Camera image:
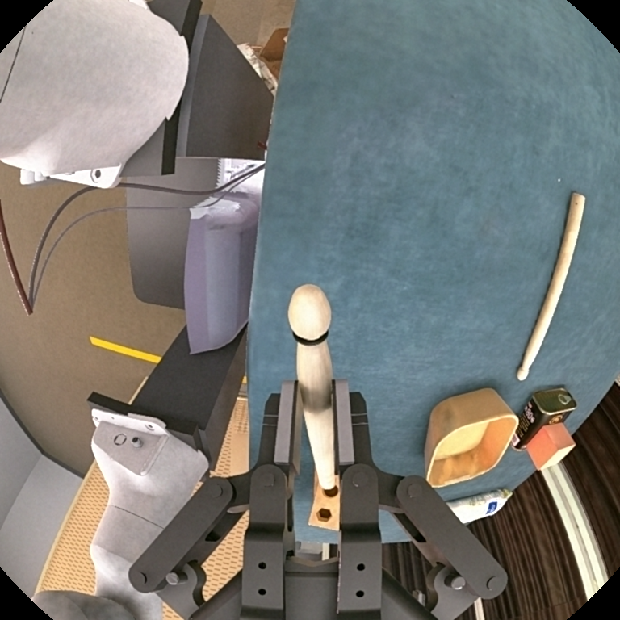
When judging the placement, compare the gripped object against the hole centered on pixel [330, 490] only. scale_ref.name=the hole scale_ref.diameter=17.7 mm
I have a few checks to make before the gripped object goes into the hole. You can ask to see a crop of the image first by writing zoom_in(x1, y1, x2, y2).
zoom_in(260, 440, 360, 540)
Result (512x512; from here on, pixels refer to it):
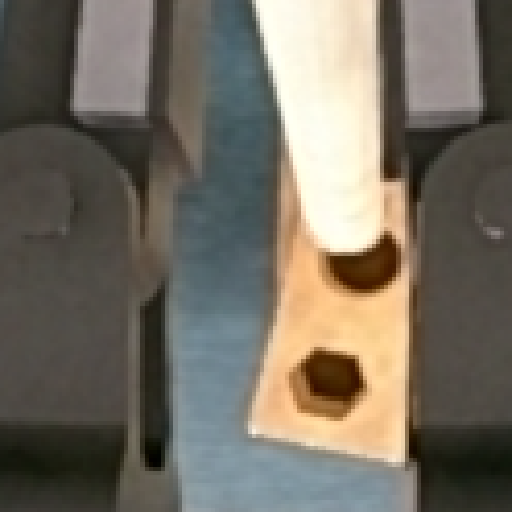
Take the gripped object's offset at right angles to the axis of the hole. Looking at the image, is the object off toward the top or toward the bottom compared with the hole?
It's off toward the top of the image.
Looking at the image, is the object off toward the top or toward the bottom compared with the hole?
It's off toward the top of the image.
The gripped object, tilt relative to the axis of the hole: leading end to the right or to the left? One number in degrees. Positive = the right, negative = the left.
-1
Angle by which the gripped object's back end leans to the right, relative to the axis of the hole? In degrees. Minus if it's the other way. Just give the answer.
1
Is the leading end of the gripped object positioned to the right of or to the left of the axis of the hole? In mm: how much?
left, 2 mm
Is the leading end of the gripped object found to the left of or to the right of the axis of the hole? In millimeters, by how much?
left, 2 mm
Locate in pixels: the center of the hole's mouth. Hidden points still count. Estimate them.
(359, 259)
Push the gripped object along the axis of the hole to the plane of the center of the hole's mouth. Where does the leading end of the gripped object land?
(350, 213)
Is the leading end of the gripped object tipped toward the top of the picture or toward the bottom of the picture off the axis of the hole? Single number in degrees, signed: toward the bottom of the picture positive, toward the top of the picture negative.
13
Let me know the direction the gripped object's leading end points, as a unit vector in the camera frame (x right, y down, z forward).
[0.08, 0.75, 0.65]
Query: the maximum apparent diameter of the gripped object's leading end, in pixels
88 px
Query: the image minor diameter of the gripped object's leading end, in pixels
80 px
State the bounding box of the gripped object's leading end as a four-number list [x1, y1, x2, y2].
[301, 172, 389, 252]
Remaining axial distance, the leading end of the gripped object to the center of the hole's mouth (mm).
Unclear when looking along the axis: about 0 to 27 mm. A look from the side would help.
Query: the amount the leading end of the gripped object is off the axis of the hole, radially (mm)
11 mm
